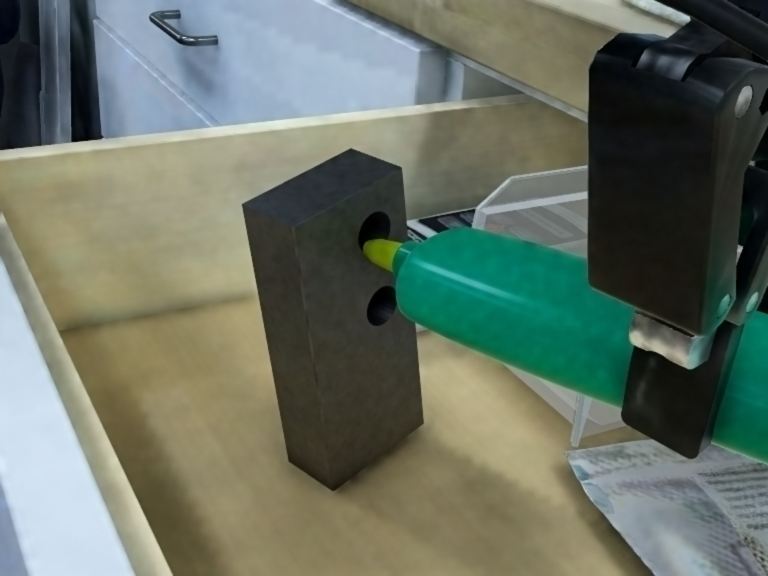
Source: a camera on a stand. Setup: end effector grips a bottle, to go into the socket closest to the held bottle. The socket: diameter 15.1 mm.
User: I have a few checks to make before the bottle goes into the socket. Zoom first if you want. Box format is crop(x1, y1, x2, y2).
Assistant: crop(310, 150, 530, 370)
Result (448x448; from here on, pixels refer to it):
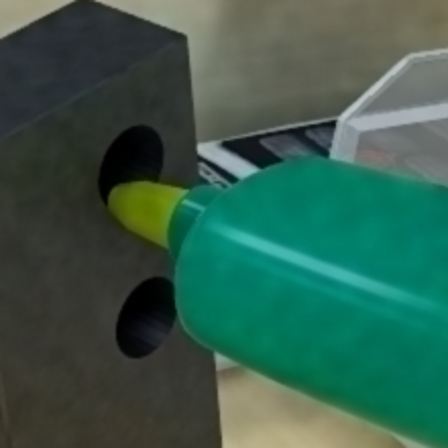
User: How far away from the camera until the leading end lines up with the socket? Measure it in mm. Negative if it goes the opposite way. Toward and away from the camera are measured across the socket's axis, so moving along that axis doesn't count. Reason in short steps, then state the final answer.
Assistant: Leading end at (117, 198), socket at (131, 168)
Gap along the axis ≈ 2.0 mm
Pushed straight in, it lands at (109, 194)
Its miss has a component of 9.8 px toward the camera
Scale that way ≈ 3.95 px/mm
Offset = 9.8 / 3.95 = 2.5 mm
Answer: +2.5
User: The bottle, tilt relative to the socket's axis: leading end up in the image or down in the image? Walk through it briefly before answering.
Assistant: Leading end at (117, 198)
50 mm back along its center line: (359, 282)
If it were straight, that would be at (352, 304)
The difference has a component of 23.4 px up in the image
At about 6.75 px/mm, that's 23.4 / 6.75 = 3.5 mm
Its tail end leans asin(3.5 / 50) = 4° that way, so its leading end points down in the image
Answer: down
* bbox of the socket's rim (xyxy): [98, 124, 163, 212]
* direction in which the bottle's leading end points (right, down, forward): [-0.73, -0.27, 0.63]
